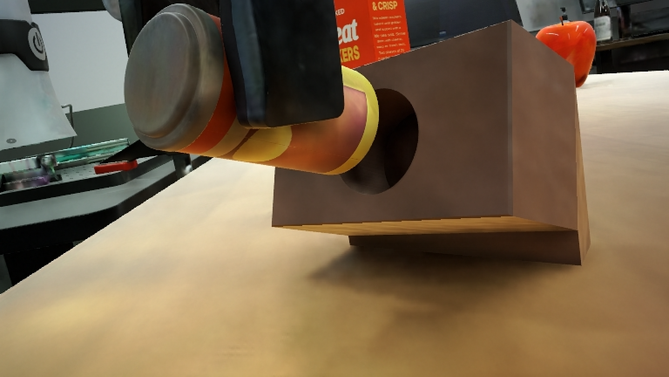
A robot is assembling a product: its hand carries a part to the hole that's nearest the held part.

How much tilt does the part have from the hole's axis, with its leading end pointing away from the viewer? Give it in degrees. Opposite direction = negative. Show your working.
If it were straight, the part would be seen about 47° from end-on
It's seen about 43° from end-on
Its back end leans 47 - 43 = 4° toward the viewer, so its leading end points away from the viewer
So: +4

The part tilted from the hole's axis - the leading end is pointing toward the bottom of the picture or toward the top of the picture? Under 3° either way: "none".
none

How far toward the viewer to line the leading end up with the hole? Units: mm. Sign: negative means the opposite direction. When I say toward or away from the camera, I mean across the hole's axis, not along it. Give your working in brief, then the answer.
Leading end at (337, 122), hole at (373, 141)
Gap along the axis ≈ 11.8 mm
Pushed straight in, it lands at (368, 132)
Its miss has a component of 7.9 px away from the viewer
Scale that way ≈ 2.77 px/mm
Offset = 7.9 / 2.77 = 2.9 mm
So: +2.9
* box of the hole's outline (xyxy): [334, 88, 418, 194]
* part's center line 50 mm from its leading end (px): (158, 74)
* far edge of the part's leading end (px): (301, 111)
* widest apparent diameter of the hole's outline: 109 px
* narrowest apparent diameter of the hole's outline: 80 px
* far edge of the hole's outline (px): (338, 129)
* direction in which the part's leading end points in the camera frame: [0.66, 0.08, 0.75]
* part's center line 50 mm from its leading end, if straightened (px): (150, 62)
